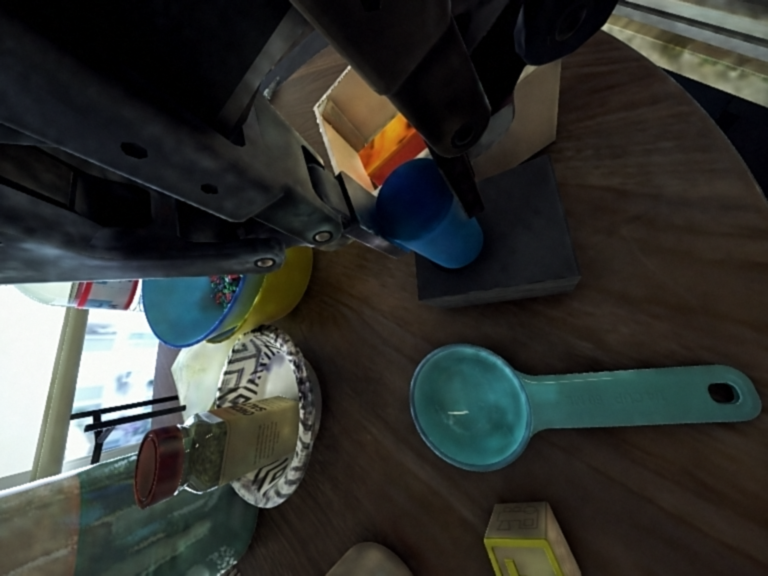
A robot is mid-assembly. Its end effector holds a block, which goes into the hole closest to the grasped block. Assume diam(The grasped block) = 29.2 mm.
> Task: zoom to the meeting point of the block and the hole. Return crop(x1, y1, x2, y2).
crop(380, 130, 550, 300)
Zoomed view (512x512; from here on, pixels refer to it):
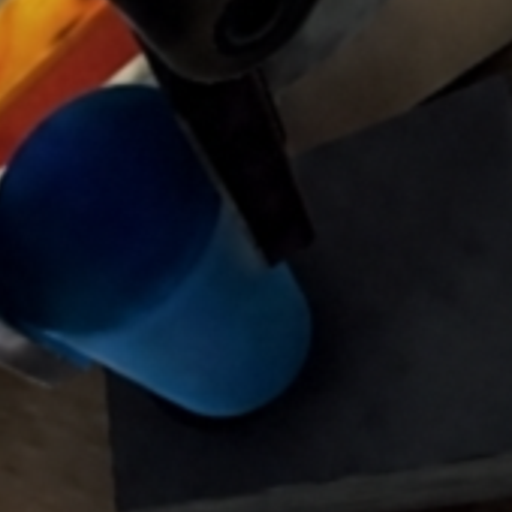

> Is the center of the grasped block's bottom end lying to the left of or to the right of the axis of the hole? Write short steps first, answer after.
Leading end at (227, 338), hole at (217, 352)
Gap along the axis ≈ 3.5 mm
Pushed straight in, it lands at (232, 345)
Its miss has a component of 16.2 px to the right
Scale that way ≈ 5.38 px/mm
Offset = 16.2 / 5.38 = 3.0 mm
So: Right

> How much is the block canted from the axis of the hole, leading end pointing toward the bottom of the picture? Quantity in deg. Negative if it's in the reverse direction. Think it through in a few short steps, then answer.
Leading end at (227, 338)
50 mm back along its center line: (124, 240)
If it were straight, that would be at (109, 207)
The difference has a component of 35.5 px toward the bottom of the picture
At about 7.16 px/mm, that's 35.5 / 7.16 = 5.0 mm
Its back end leans asin(5.0 / 50) = 6° that way, so its leading end points toward the top of the picture
So: -6

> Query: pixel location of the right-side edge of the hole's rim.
(299, 335)

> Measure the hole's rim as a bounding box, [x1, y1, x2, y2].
[143, 277, 299, 429]

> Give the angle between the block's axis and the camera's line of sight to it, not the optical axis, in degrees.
21°

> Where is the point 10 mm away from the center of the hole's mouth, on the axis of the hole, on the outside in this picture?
(199, 335)

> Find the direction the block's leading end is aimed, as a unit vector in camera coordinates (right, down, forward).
[0.51, 0.08, 0.86]

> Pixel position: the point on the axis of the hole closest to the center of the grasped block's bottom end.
(211, 346)

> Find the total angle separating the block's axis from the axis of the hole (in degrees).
6°
